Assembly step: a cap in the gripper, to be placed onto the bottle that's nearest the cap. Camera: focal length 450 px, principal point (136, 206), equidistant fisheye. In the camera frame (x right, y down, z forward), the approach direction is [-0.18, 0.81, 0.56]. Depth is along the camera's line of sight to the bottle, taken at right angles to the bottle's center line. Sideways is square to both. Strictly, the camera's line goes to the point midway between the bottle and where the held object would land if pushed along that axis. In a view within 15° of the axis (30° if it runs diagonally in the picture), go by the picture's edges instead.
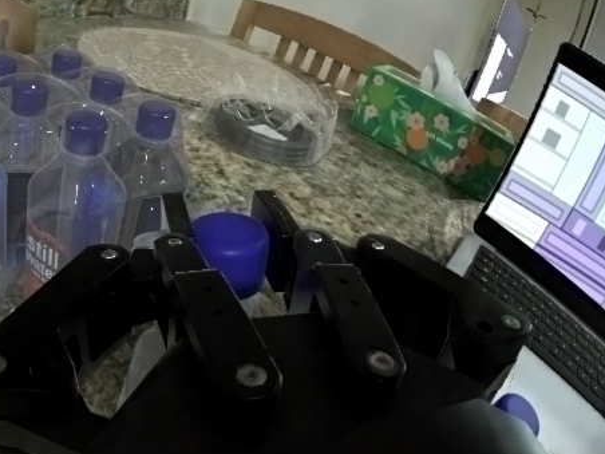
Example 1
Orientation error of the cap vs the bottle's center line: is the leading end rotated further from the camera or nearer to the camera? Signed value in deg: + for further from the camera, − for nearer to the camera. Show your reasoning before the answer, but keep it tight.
Leading end at (224, 277)
20 mm back along its center line: (227, 229)
If it were straight, that would be at (241, 234)
The difference has a component of 1.4 px further from the camera
At about 1.65 px/mm, that's 1.4 / 1.65 = 0.8 mm
Its upper end leans asin(0.8 / 20) = 2° that way, so its leading end points nearer to the camera
So: -2

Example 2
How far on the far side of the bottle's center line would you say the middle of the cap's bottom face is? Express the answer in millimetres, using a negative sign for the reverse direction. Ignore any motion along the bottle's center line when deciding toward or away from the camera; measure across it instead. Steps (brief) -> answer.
Leading end at (224, 277), bottle at (233, 304)
Gap along the axis ≈ 17.7 mm
Pushed straight on, it lands at (210, 309)
Its miss has a component of 14.1 px nearer to the camera
Scale that way ≈ 1.74 px/mm
Offset = 14.1 / 1.74 = 8.1 mm
So: -8.1

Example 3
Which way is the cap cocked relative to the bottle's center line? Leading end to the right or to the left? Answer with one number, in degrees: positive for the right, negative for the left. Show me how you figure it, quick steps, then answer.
Leading end at (224, 277)
20 mm back along its center line: (227, 229)
If it were straight, that would be at (241, 234)
The difference has a component of 15.3 px to the left
At about 2.94 px/mm, that's 15.3 / 2.94 = 5.2 mm
Its upper end leans asin(5.2 / 20) = 15° that way, so its leading end points to the right
So: 15
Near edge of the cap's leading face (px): (212, 300)
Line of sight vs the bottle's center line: 48°
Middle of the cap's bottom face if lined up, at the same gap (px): (248, 272)
